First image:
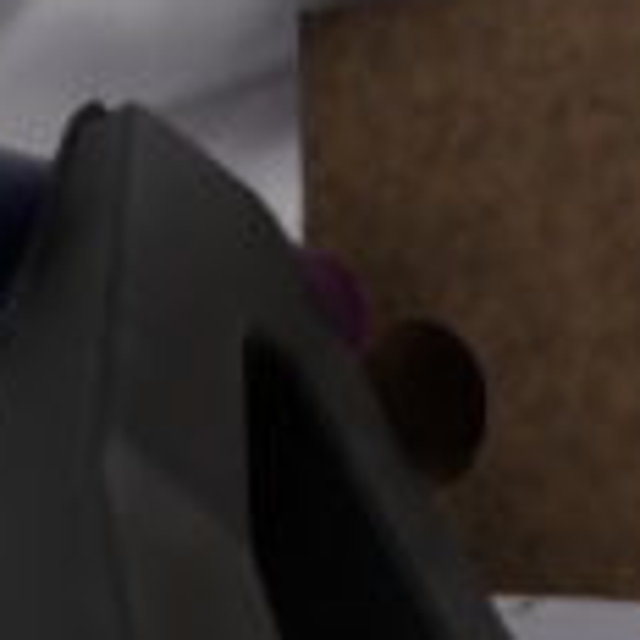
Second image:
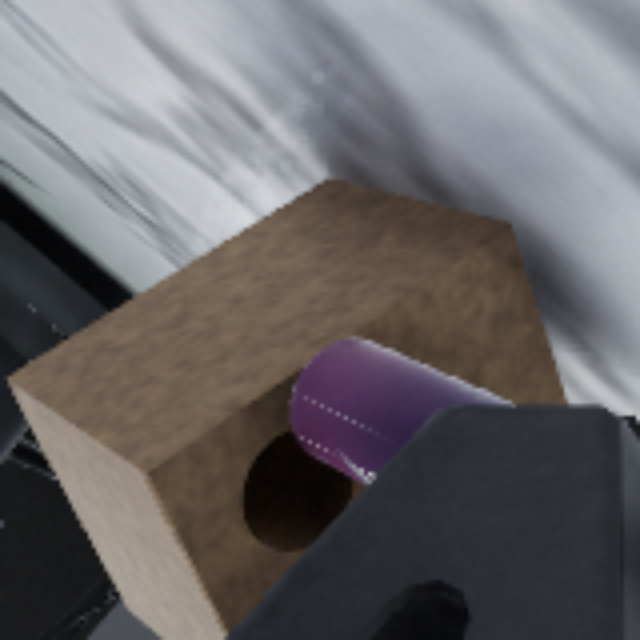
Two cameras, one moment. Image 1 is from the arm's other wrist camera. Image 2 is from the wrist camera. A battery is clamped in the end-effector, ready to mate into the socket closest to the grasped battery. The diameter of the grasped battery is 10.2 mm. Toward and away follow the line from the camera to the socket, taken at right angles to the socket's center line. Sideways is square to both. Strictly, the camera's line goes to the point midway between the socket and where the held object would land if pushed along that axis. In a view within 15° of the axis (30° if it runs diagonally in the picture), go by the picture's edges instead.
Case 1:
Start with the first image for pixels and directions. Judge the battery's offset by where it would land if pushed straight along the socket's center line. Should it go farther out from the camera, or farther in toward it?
Farther in toward the camera, 7.6 mm.
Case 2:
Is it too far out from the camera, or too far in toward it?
Too far out from the camera, 7.6 mm.
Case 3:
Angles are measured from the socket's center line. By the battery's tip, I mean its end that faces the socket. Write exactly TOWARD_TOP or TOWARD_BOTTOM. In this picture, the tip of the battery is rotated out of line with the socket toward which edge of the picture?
TOWARD_BOTTOM
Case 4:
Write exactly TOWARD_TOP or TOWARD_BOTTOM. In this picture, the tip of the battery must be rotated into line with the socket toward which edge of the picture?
TOWARD_TOP
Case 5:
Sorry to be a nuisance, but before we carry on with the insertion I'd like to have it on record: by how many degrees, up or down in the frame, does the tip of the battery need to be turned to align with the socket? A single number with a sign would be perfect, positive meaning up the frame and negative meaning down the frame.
+3.7°
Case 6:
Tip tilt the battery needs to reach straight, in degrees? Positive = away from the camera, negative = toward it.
-5.3°
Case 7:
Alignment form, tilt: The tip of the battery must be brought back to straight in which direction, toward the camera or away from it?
The tip must be brought back 5.3° toward the camera.
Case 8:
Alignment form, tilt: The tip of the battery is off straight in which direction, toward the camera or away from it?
The tip is off straight by 5.3° away from the camera.
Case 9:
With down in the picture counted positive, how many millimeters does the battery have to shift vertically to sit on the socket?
4.3 mm
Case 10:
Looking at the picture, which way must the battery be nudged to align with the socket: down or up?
Down
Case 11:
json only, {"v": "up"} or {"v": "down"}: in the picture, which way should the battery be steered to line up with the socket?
{"v": "down"}
